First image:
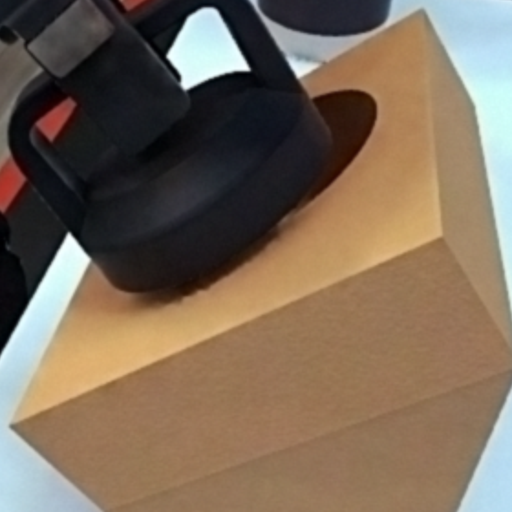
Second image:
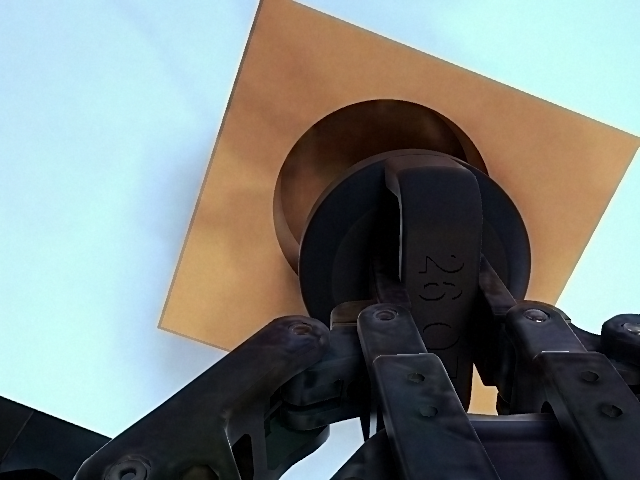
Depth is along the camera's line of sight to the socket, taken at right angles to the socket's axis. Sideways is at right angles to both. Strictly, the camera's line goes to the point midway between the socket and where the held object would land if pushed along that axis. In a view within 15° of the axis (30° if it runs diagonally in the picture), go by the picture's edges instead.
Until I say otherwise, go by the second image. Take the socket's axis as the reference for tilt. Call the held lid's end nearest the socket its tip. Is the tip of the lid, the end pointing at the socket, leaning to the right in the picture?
No

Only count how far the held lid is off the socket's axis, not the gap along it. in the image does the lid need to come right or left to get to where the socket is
left

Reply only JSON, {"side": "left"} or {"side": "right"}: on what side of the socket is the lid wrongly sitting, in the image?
{"side": "right"}

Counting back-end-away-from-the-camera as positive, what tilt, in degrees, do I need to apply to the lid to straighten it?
2 degrees

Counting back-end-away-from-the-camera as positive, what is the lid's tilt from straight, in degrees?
-2 degrees

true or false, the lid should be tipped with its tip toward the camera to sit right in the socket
true

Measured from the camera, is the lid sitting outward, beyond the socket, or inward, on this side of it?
Outward
